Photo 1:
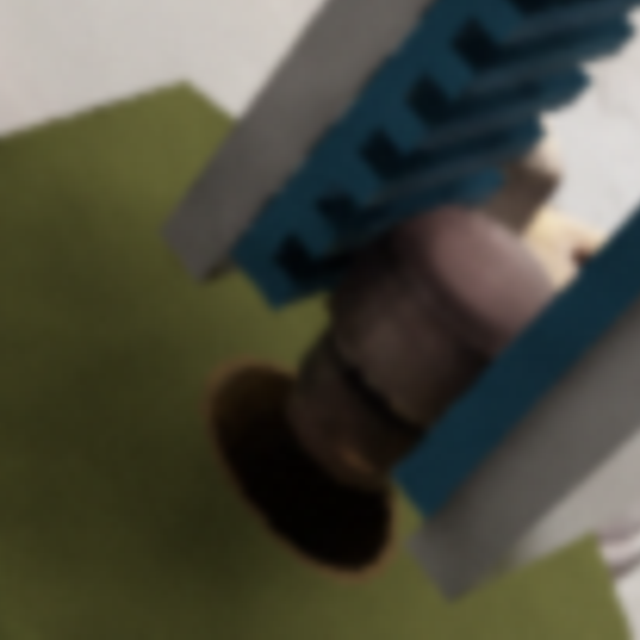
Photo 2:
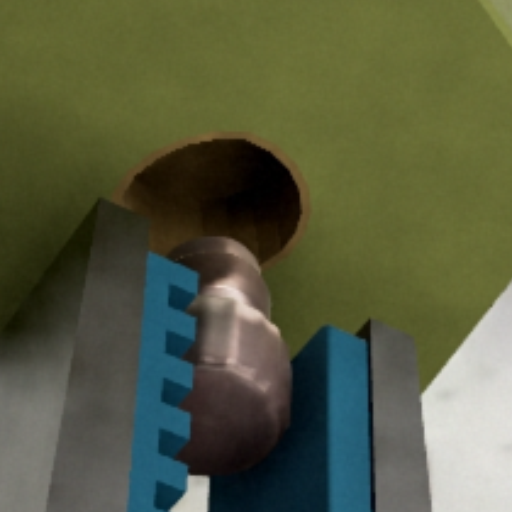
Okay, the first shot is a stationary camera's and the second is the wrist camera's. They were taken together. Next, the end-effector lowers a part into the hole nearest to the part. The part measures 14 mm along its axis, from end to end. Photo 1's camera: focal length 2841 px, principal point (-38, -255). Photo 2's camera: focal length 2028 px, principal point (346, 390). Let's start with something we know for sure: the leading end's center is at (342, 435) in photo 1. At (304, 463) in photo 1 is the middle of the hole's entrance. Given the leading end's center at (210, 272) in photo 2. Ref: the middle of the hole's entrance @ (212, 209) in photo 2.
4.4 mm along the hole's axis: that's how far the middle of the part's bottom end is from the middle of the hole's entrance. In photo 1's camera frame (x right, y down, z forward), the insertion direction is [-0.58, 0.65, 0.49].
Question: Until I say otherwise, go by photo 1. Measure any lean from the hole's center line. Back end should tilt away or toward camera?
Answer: away
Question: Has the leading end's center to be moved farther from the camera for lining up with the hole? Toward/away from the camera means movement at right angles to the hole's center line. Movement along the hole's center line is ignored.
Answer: Yes
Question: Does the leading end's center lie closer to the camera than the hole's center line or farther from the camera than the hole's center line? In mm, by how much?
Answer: Closer, 1.8 mm
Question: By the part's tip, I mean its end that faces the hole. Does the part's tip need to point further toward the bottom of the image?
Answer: No
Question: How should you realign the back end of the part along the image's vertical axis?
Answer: Tilt it down
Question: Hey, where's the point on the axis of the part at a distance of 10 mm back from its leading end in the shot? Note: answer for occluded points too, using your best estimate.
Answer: (447, 320)
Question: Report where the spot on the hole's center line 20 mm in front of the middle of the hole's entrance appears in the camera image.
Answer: (550, 260)
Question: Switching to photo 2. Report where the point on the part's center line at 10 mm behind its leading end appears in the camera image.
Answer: (205, 379)
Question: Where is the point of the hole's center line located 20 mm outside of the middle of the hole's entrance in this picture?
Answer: (240, 423)
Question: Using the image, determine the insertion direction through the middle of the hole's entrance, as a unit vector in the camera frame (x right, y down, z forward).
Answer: [-0.13, -0.73, 0.67]
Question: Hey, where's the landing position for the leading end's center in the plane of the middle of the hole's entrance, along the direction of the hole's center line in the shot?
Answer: (205, 229)
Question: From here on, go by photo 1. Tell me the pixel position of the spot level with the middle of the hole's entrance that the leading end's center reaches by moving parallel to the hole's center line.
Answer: (291, 477)
